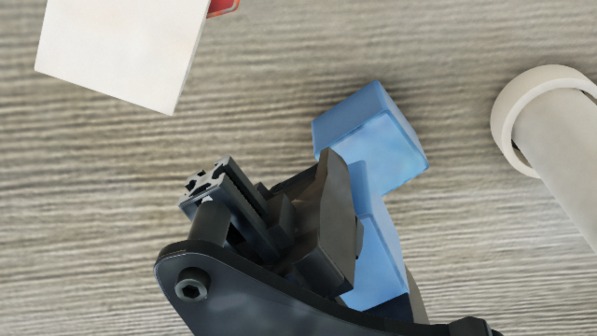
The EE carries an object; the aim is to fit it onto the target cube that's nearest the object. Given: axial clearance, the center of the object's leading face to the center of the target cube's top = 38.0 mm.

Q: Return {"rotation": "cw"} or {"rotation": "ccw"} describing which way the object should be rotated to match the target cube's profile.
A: {"rotation": "ccw"}

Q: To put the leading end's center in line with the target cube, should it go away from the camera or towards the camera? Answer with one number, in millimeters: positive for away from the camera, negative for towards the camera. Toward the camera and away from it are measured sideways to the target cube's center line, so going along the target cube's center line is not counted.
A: 6.3

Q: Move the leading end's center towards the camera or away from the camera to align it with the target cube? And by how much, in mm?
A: away, 6.3 mm

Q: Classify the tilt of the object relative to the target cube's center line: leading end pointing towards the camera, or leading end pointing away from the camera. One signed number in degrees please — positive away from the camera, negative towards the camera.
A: -1.5

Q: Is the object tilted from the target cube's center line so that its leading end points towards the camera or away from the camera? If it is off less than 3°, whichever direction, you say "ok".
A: ok

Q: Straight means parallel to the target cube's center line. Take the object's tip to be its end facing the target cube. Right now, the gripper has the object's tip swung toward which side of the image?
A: Right

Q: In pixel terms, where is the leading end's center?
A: [334, 214]

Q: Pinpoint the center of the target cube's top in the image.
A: [372, 162]

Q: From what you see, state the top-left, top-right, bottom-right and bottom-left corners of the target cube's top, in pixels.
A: [312, 155], [387, 106], [432, 168], [358, 212]

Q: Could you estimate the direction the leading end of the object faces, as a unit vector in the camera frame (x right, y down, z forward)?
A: [0.02, -0.51, 0.86]

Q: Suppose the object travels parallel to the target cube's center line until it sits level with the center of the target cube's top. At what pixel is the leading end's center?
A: [326, 154]
